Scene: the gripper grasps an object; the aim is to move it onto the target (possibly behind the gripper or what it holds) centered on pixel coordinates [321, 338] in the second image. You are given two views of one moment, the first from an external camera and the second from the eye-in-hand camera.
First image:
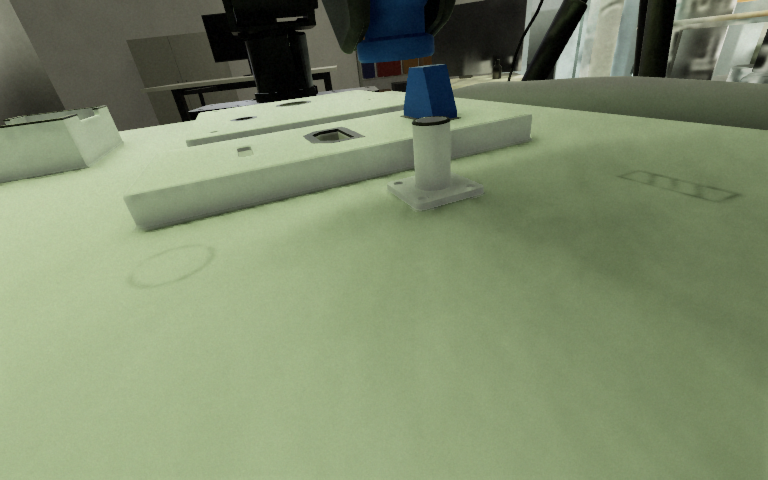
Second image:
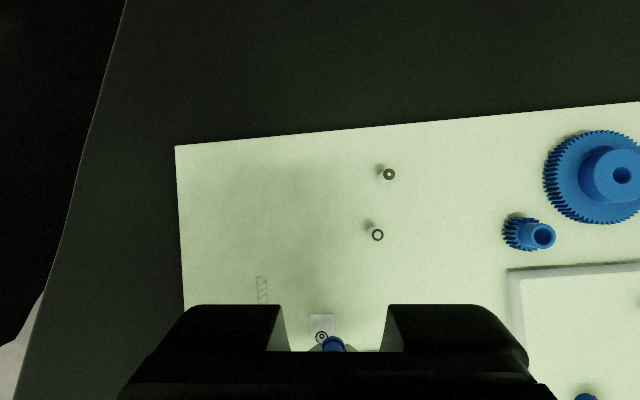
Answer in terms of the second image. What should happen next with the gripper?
Move the object 7.2 mm to the left and 0.8 mm away from the viewer. Then slide it straight on.
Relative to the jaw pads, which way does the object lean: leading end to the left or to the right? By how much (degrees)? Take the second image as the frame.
Hard to tell from this view: probably between 26° left and 24° right. A closer look or another angle would help.
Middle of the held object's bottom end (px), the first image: (396, 58)
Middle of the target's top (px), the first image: (430, 119)
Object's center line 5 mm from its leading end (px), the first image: (394, 28)
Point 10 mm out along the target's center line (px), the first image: (429, 68)
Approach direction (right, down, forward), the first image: [0.10, 0.87, 0.48]
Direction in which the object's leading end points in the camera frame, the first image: [0.10, 0.86, 0.50]
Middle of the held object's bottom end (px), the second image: (333, 348)
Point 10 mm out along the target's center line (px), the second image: (321, 346)
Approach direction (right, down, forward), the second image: [0.05, 0.03, 1.00]
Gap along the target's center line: 12.4 mm
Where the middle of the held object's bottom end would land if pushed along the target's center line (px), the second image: (332, 337)
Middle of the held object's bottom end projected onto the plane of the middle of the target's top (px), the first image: (401, 124)
